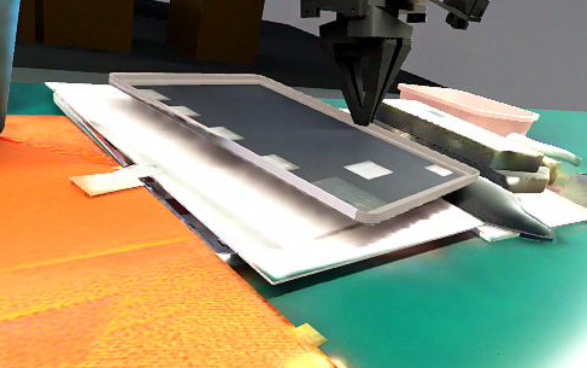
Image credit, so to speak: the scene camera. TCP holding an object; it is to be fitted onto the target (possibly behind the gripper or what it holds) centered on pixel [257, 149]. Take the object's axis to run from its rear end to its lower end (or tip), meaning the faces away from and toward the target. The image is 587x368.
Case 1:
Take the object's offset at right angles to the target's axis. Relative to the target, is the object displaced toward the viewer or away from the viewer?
Away from the viewer
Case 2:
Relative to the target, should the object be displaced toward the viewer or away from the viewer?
Toward the viewer
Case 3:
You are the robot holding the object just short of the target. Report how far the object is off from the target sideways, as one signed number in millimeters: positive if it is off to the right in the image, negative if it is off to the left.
+26.3 mm
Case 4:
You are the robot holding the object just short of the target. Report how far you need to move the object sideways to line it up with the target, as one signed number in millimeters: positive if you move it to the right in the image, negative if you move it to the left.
-26.3 mm
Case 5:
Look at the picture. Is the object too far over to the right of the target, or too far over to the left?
right
